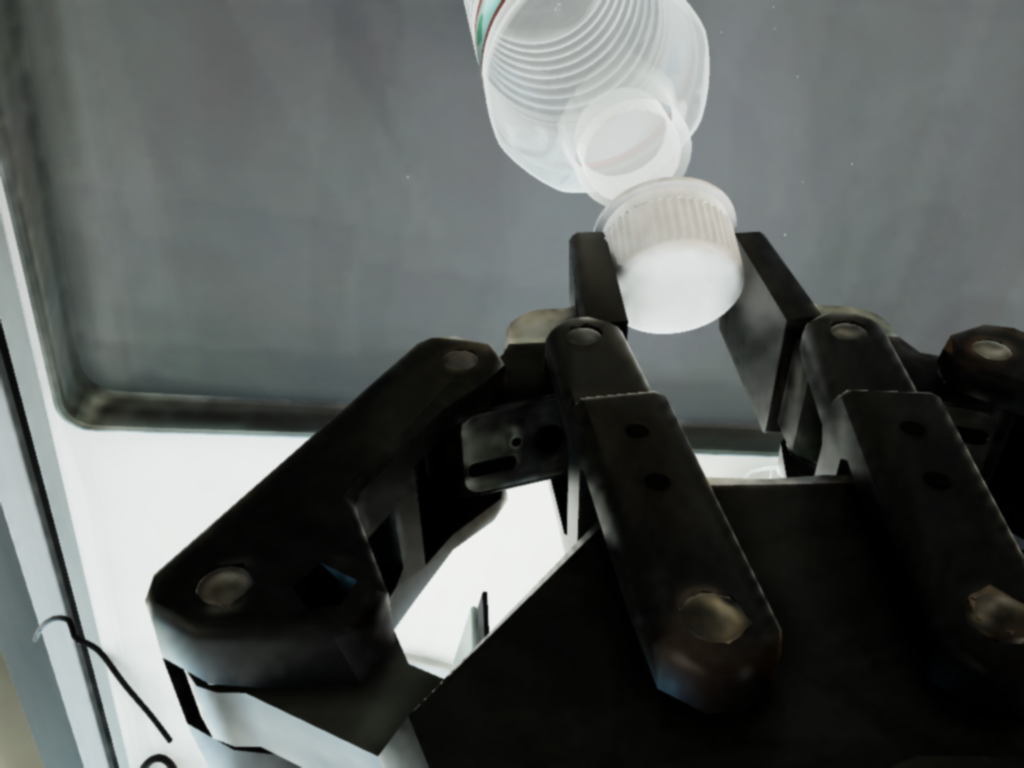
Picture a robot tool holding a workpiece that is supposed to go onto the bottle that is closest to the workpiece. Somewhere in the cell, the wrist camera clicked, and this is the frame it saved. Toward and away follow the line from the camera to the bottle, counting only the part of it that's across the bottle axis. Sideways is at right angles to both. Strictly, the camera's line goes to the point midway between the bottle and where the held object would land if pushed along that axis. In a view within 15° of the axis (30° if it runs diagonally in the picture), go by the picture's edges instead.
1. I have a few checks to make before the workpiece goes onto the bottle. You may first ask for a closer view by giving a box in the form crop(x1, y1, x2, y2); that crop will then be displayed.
crop(490, 70, 800, 380)
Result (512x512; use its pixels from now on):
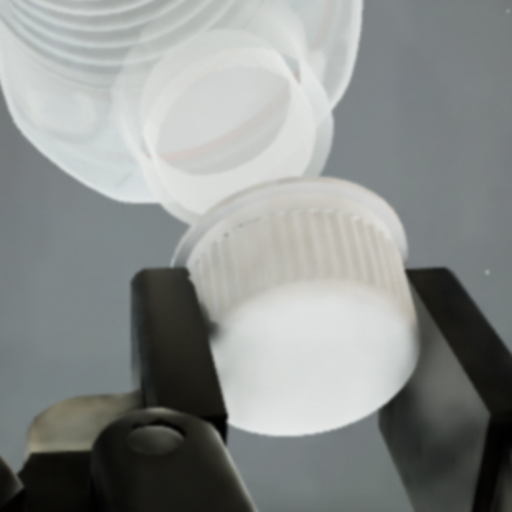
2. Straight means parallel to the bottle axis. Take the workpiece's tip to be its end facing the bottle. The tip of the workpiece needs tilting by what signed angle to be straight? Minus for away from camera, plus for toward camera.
-12°
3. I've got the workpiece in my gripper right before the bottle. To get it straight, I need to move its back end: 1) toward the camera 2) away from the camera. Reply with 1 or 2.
1
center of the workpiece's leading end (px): [286, 263]
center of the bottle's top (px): [235, 145]
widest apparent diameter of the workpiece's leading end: 238 px
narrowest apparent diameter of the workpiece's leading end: 164 px
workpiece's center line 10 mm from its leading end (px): [298, 326]
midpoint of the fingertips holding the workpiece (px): [283, 341]
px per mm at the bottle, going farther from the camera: 6.6
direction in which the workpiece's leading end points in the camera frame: [-0.03, -0.81, 0.58]
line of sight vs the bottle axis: 28°
